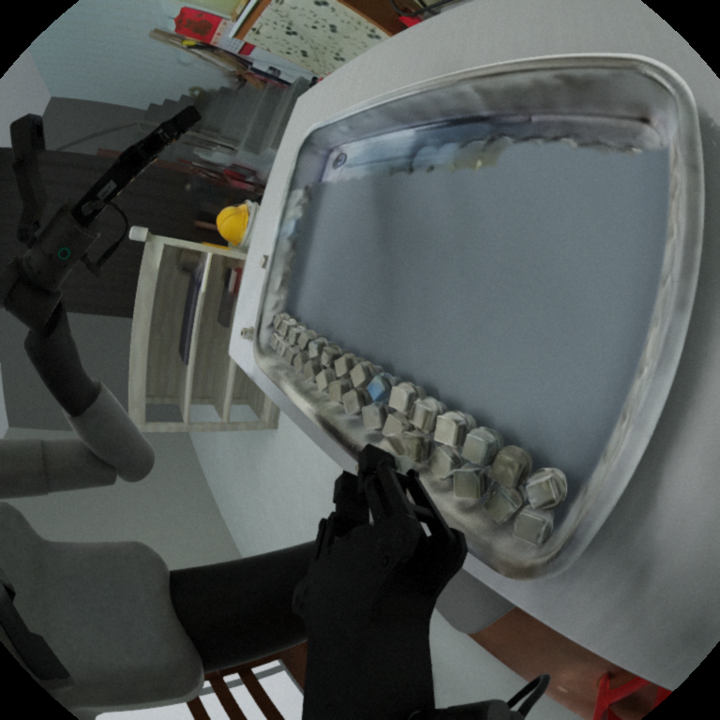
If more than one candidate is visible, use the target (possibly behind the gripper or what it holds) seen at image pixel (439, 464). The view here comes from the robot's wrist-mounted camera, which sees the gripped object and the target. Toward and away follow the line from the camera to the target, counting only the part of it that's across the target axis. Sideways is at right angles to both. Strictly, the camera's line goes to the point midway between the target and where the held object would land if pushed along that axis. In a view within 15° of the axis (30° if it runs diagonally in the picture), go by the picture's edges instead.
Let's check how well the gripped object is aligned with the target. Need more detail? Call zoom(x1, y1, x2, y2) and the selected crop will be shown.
zoom(360, 400, 480, 520)
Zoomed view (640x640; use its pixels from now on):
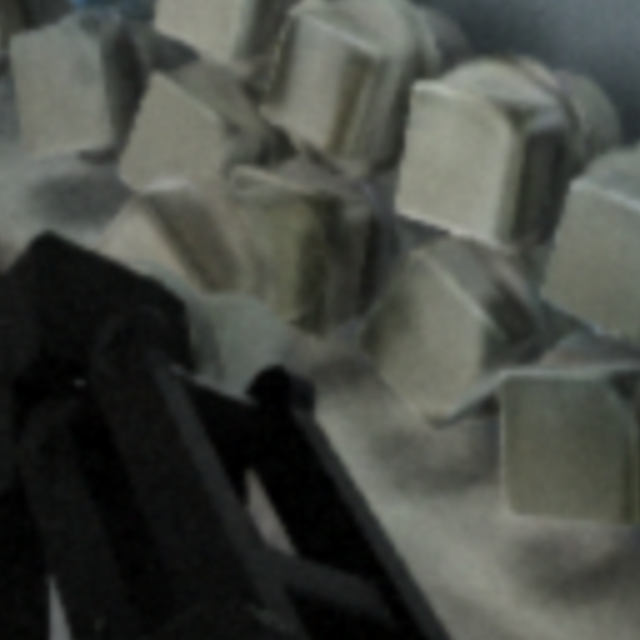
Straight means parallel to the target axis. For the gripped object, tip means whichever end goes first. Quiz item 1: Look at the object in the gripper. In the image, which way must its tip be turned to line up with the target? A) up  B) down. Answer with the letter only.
A
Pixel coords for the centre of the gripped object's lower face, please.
(241, 378)
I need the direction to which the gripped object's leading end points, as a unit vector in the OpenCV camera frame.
[0.81, 0.19, 0.56]
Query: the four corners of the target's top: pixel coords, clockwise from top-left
(415, 246), (506, 342), (430, 436), (346, 340)
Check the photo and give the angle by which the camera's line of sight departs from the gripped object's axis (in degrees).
45.7°
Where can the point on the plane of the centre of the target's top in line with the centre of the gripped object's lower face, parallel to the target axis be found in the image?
(442, 317)
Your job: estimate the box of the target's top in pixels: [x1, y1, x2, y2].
[346, 246, 506, 436]
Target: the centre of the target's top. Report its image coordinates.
(423, 342)
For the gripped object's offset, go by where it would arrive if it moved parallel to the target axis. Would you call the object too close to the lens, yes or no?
Yes
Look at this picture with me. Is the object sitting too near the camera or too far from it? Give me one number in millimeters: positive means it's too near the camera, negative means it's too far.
+4.1 mm
